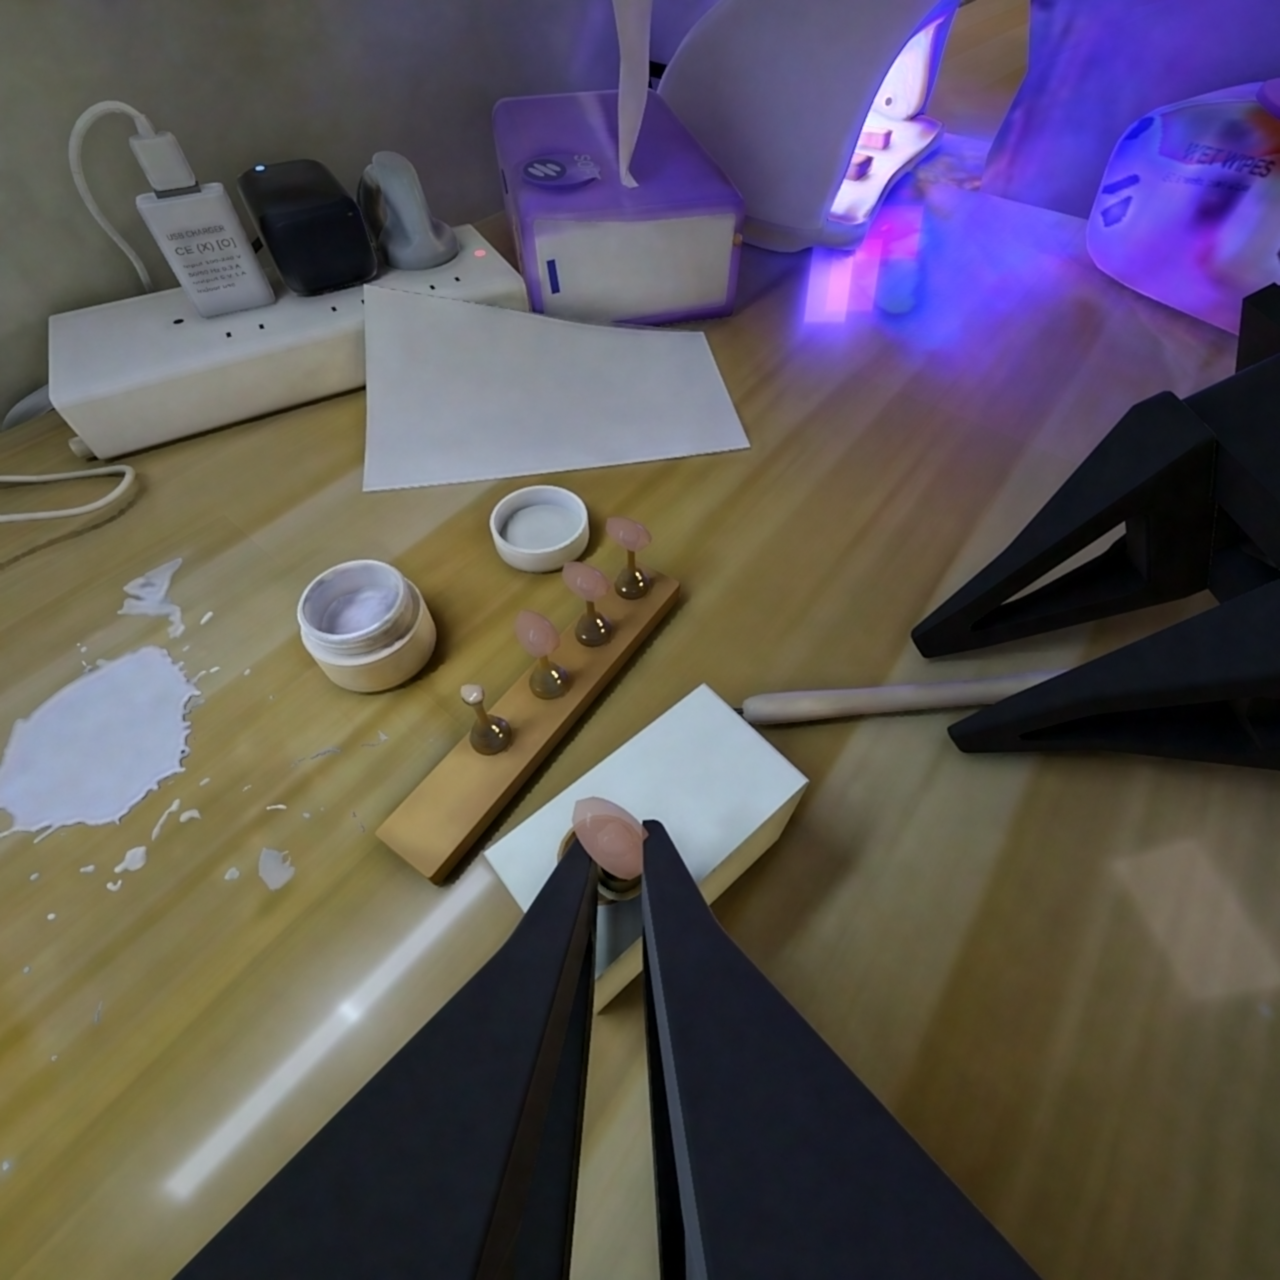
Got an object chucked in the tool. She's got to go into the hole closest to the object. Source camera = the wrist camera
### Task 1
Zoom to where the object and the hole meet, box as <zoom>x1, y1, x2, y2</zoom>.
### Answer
<zoom>540, 770, 730, 960</zoom>
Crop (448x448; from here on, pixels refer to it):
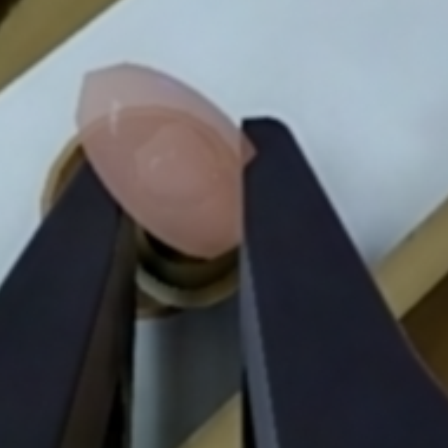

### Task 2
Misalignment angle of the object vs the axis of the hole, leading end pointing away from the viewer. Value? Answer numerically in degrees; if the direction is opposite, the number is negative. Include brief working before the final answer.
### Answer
If it were straight, the object would be seen about 16° from end-on
It's seen about 10° from end-on
Its top leans 16 - 10 = 6° toward the viewer, so its leading end points away from the viewer
Final answer: 6

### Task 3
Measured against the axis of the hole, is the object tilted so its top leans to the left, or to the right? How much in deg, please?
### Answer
1 degree left

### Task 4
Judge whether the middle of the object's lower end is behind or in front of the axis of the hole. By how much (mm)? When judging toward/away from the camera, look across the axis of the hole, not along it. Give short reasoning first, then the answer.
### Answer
Leading end at [191, 231], hole at [145, 208]
Gap along the axis ≈ 3.1 mm
Pushed straight in, it lands at [192, 242]
Its miss has a component of 42.2 px toward the viewer
Scale that way ≈ 12.57 px/mm
Offset = 42.2 / 12.57 = 3.4 mm
Final answer: 3.4 mm in front

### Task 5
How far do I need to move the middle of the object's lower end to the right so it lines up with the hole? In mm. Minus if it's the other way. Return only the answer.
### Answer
-3.4

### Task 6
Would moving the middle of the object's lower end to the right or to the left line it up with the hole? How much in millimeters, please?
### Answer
3.4 mm left

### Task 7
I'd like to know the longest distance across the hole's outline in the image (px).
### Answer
198

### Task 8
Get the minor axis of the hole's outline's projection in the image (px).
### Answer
188

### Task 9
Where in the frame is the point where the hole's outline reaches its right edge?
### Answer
[239, 191]

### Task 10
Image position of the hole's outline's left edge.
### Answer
[49, 224]

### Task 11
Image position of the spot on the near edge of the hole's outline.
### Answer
[158, 308]

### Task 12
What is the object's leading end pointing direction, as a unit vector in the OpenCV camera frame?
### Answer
[0.01, 0.51, 0.86]

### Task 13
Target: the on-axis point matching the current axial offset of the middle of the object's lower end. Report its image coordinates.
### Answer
[143, 196]
